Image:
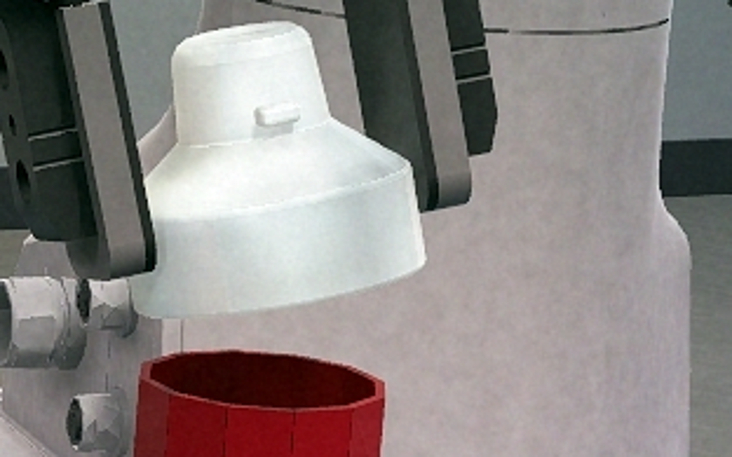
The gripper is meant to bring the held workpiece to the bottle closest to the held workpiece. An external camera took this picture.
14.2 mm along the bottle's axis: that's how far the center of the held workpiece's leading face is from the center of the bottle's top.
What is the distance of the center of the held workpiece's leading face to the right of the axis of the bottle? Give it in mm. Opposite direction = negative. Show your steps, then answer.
Leading end at (280, 286), bottle at (262, 379)
Gap along the axis ≈ 14.2 mm
Pushed straight on, it lands at (272, 384)
Its miss has a component of 10.5 px to the right
Scale that way ≈ 7.09 px/mm
Offset = 10.5 / 7.09 = 1.5 mm
So: 1.5
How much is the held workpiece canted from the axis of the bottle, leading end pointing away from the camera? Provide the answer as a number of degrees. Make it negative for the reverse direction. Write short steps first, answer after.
If it were straight, the held workpiece would be seen about 78° from end-on
It's seen about 81° from end-on
Its upper end leans 81 - 78 = 3° further from the camera, so its leading end points nearer to the camera
So: -3
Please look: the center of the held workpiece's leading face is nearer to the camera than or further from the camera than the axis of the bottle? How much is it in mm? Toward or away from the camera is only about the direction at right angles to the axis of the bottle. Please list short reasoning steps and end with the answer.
Leading end at (280, 286), bottle at (262, 379)
Gap along the axis ≈ 14.2 mm
Pushed straight on, it lands at (272, 384)
Its miss has a component of 4.3 px nearer to the camera
Scale that way ≈ 1.65 px/mm
Offset = 4.3 / 1.65 = 2.6 mm
So: Nearer, 2.6 mm
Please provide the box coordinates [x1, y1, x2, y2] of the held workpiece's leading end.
[135, 254, 426, 320]
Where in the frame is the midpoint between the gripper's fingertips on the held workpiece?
(265, 199)
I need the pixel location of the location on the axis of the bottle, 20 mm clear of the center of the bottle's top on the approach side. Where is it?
(273, 241)
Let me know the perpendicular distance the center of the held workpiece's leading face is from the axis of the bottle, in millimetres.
3.0 mm
